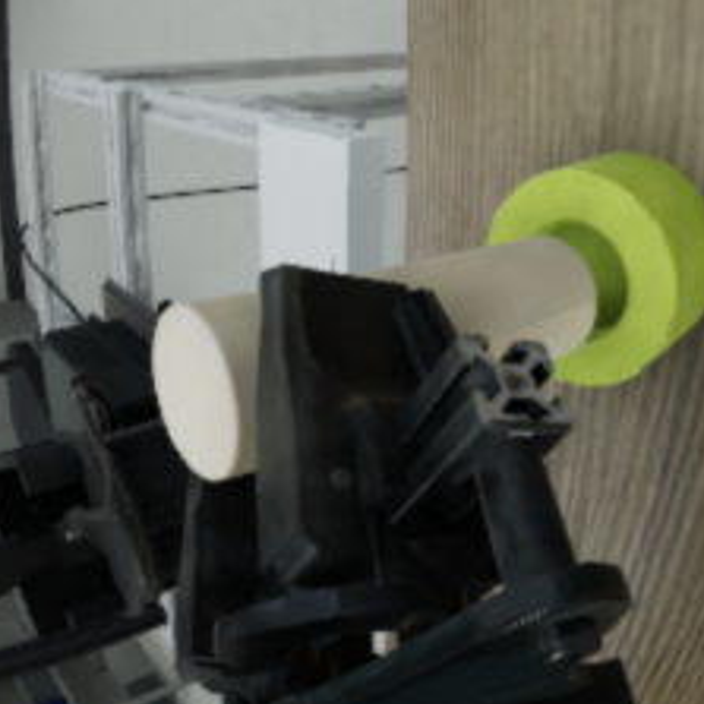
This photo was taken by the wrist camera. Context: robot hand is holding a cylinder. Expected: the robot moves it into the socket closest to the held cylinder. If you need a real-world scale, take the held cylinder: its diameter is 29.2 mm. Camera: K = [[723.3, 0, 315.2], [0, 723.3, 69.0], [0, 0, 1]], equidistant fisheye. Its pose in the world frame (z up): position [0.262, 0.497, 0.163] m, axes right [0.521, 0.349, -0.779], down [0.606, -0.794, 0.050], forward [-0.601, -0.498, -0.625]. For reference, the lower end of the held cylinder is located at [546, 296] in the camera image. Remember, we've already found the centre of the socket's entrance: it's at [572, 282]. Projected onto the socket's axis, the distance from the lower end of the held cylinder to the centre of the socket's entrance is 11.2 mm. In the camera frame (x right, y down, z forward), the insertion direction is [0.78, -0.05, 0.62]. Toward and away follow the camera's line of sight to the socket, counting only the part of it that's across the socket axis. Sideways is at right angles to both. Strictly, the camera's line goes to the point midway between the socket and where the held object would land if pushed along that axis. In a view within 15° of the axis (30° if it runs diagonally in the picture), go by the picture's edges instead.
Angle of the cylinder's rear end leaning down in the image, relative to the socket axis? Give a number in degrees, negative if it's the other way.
-5
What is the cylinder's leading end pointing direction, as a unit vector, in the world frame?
[0.08, -0.03, -1.00]
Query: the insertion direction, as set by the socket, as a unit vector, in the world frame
[0.00, 0.00, -1.00]
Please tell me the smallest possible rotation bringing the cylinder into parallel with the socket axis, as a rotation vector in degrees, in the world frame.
[2, 5, 0]
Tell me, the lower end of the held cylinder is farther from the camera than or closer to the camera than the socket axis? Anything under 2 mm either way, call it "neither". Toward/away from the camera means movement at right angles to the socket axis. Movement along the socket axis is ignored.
neither
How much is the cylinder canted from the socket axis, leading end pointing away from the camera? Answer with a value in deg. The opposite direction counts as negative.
0
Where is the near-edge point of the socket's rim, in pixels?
[620, 255]
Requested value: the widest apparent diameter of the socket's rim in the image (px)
126
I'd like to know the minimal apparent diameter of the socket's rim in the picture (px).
105
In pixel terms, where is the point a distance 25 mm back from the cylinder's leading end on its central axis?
[475, 319]
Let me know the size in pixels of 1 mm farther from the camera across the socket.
3.3
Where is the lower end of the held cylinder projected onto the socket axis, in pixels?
[547, 295]
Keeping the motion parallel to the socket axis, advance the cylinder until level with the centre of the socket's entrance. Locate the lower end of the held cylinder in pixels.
[571, 283]
